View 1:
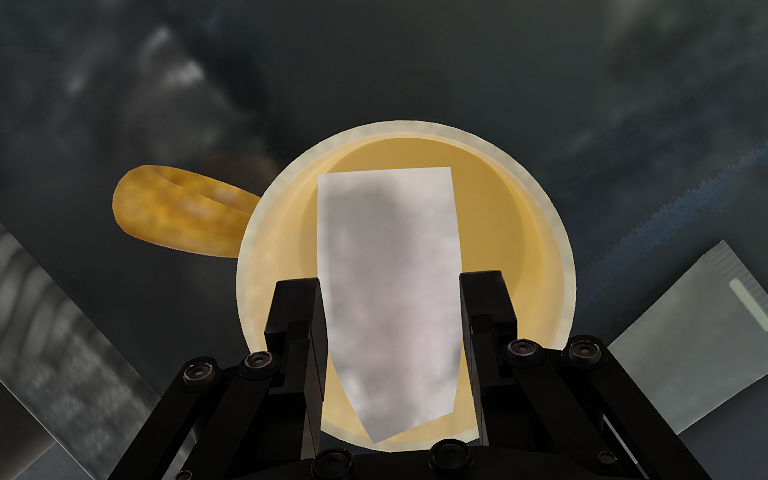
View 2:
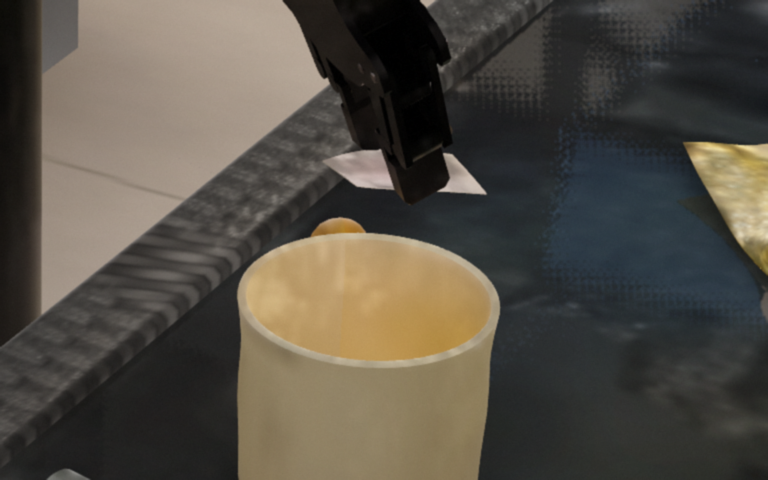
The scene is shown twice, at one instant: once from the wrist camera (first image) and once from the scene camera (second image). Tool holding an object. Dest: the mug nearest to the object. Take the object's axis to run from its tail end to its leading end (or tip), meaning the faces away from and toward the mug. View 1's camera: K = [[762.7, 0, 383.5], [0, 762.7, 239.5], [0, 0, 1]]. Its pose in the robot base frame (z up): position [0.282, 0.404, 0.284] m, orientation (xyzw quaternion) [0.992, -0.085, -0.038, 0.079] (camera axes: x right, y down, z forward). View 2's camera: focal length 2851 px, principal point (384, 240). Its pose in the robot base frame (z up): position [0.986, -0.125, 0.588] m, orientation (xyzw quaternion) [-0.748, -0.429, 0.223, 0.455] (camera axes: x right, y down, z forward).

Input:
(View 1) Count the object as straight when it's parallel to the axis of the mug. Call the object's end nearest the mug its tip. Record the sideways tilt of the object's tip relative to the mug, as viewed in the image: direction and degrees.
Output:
Left, 2°

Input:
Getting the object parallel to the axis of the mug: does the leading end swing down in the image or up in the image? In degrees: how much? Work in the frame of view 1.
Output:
15 deg up

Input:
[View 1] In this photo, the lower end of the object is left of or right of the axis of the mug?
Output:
Left

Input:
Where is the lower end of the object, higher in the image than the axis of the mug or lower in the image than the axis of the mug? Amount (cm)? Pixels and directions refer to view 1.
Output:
0.48 cm higher
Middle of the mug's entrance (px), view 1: (403, 293)
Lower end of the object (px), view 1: (391, 322)
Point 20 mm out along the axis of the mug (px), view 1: (400, 312)
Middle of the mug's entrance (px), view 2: (369, 295)
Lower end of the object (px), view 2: (388, 175)
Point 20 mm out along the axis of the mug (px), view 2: (372, 246)
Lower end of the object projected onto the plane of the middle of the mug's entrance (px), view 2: (381, 292)
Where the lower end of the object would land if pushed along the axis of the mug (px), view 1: (400, 275)
